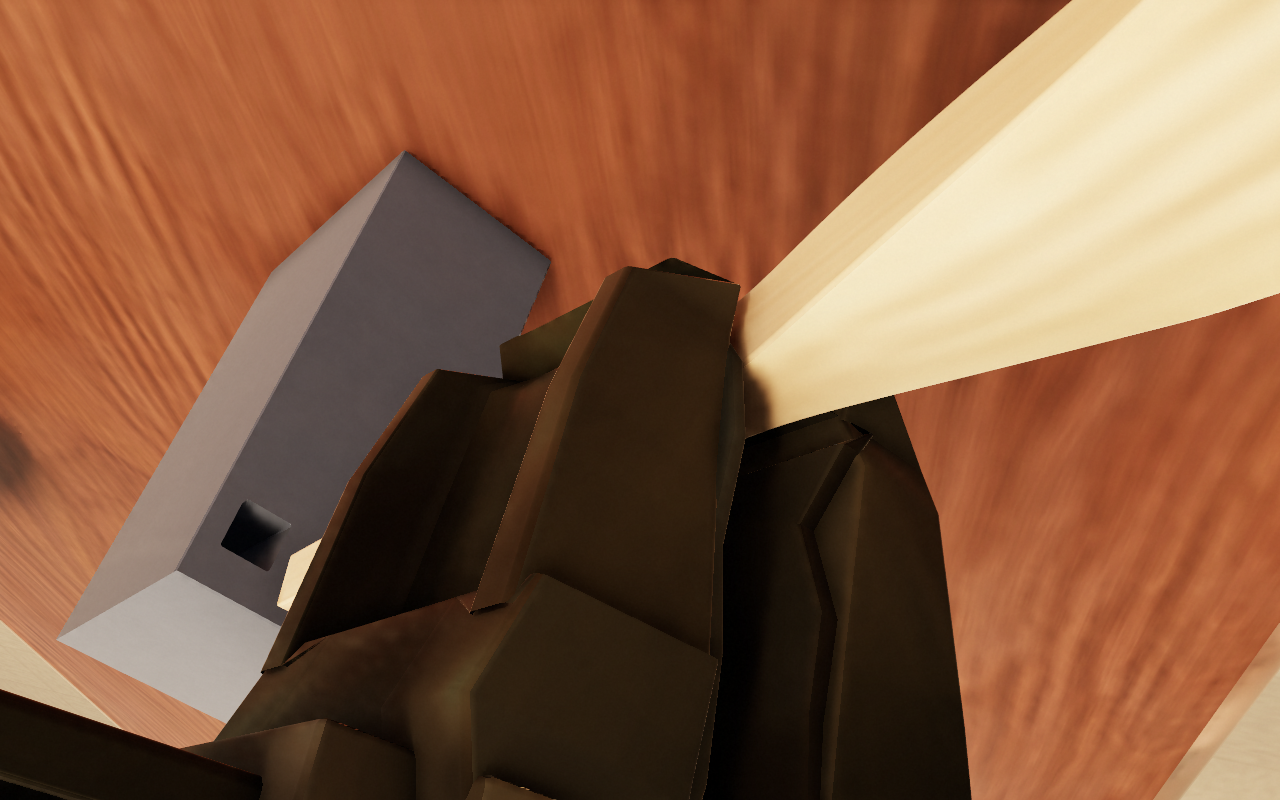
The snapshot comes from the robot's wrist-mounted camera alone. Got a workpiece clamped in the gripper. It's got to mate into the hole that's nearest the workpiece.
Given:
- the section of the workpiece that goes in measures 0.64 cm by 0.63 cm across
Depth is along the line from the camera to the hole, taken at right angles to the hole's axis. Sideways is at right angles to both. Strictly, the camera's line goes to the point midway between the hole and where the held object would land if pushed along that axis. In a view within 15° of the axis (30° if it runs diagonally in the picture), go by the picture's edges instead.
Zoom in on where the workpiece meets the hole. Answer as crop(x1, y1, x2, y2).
crop(20, 300, 520, 800)
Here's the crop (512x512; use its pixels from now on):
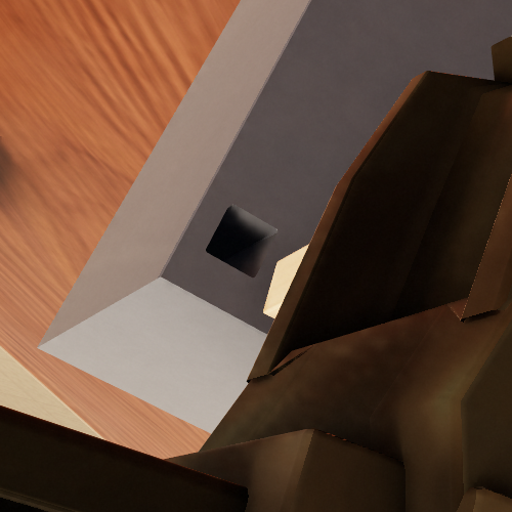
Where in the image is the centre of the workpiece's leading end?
x=296, y=297
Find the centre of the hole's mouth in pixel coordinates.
x=242, y=240
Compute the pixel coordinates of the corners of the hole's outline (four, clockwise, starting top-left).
x=230, y=202, x=278, y=230, x=254, y=279, x=204, y=251
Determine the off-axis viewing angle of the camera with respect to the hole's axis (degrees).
26
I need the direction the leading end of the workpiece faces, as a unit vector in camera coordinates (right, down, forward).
[-0.64, 0.32, 0.70]
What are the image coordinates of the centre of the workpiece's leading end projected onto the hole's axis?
x=341, y=185
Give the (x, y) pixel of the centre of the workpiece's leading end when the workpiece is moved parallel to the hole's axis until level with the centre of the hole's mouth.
x=198, y=341
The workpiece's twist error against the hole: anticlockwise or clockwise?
The twist error is anticlockwise.
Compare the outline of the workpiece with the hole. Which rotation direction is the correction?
Clockwise
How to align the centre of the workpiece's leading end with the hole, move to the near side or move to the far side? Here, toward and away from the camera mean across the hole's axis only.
Far side
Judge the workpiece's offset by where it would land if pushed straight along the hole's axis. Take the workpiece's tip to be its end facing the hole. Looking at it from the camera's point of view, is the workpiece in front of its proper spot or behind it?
front
